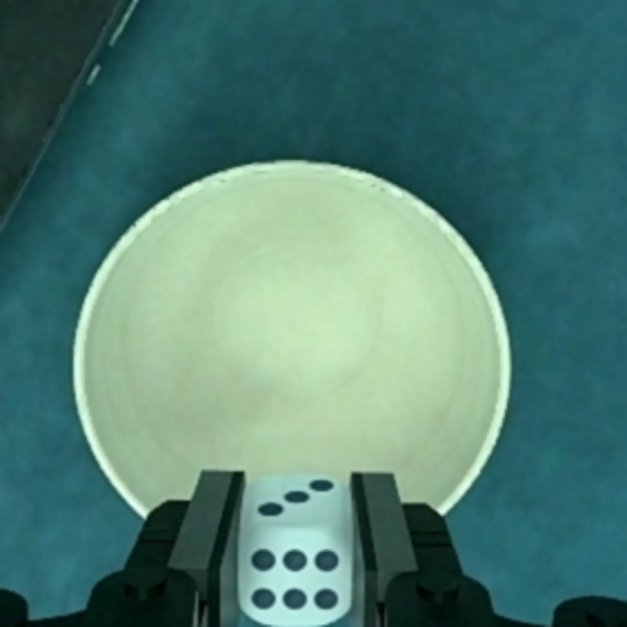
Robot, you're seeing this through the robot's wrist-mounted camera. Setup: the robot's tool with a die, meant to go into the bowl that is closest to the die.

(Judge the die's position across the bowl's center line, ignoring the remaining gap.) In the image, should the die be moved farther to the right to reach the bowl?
No

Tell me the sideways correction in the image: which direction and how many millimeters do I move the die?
Left, 1.5 mm

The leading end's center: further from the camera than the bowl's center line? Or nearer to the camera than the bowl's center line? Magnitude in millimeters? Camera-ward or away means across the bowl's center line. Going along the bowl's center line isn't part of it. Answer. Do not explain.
nearer, 12.0 mm

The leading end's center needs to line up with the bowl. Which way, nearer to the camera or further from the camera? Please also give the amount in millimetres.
further, 12.0 mm

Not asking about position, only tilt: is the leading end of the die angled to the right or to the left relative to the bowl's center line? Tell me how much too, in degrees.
left, 1 degree
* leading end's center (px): [296, 517]
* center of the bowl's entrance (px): [292, 378]
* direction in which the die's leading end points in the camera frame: [-0.03, -0.26, 0.97]
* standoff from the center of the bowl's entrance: 95.3 mm
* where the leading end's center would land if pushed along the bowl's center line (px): [299, 335]
